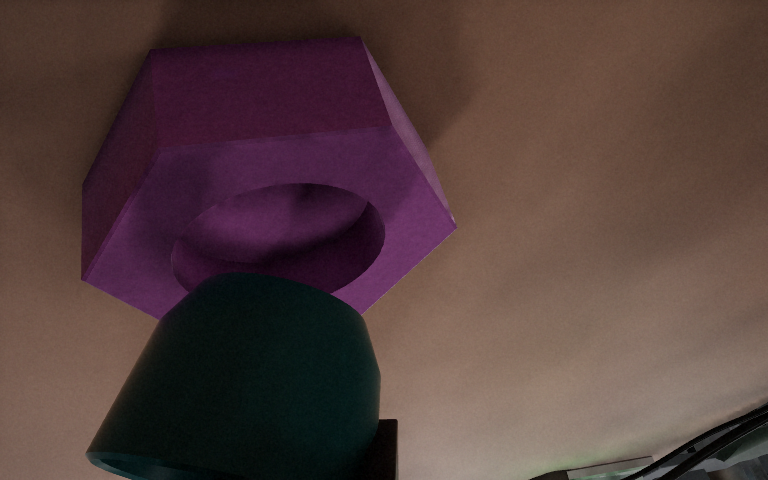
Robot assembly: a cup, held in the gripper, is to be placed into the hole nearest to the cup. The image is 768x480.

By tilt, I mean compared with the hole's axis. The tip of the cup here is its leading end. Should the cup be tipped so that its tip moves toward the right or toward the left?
Its tip should move toward the left.
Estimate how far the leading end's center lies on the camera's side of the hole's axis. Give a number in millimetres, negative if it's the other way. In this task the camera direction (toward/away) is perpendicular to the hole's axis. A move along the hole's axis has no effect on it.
1
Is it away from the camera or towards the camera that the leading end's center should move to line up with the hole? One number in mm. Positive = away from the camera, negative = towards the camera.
1
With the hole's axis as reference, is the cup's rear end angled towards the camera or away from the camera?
away
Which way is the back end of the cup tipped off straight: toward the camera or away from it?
The back end is tipped away from the camera.
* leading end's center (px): (282, 312)
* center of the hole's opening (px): (282, 254)
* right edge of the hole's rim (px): (385, 234)
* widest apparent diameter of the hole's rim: 217 px
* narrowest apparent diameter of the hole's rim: 121 px
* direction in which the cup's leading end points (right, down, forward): [0.19, -0.86, 0.47]
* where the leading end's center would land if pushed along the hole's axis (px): (272, 254)
